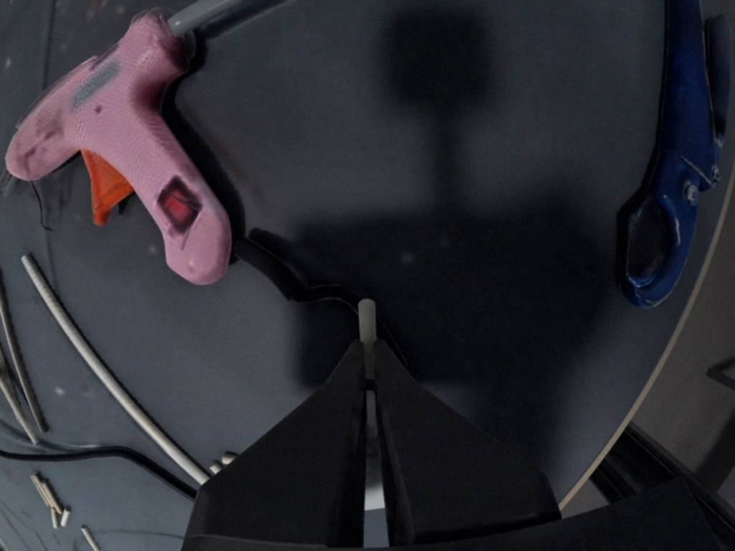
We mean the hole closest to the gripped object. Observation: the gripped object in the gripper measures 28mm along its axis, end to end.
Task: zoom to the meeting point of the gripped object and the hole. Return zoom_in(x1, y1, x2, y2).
zoom_in(260, 230, 490, 460)
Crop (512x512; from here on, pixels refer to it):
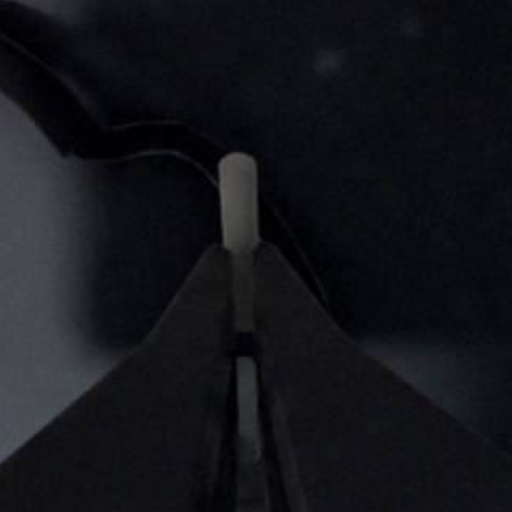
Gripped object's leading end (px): [244, 323]
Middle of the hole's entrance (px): [231, 448]
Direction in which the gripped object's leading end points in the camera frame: [0.04, 0.88, 0.47]
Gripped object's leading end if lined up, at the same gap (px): [244, 334]
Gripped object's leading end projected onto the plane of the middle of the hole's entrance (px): [231, 436]
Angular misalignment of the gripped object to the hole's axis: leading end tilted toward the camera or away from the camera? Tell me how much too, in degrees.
Away, 20 degrees
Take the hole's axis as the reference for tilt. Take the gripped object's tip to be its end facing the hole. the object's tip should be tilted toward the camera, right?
yes
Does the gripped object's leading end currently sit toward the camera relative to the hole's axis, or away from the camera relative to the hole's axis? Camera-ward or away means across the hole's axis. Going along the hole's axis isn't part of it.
Away
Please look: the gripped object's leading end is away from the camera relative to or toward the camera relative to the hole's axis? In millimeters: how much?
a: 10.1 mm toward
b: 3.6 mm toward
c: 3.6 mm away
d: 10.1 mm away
c
